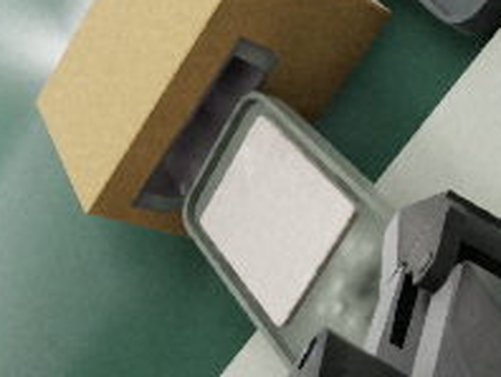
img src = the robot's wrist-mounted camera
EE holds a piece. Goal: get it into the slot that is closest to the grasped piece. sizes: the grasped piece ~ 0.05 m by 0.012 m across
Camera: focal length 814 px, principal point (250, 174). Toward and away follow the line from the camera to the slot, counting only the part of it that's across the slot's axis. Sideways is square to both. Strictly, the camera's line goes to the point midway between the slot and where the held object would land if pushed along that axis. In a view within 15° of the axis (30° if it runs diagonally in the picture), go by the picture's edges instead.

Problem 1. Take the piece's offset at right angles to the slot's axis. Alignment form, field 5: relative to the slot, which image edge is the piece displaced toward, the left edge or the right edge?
Right edge
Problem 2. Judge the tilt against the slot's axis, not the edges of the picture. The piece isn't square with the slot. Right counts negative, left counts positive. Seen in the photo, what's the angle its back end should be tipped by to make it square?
5°
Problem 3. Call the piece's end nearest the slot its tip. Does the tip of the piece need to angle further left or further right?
Further right
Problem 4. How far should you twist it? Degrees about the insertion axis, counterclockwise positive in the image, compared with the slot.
-2
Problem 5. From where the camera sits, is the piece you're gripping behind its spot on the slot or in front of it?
Behind
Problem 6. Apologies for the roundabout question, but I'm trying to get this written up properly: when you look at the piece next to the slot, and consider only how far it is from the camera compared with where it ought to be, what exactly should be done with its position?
Move it closer to the camera
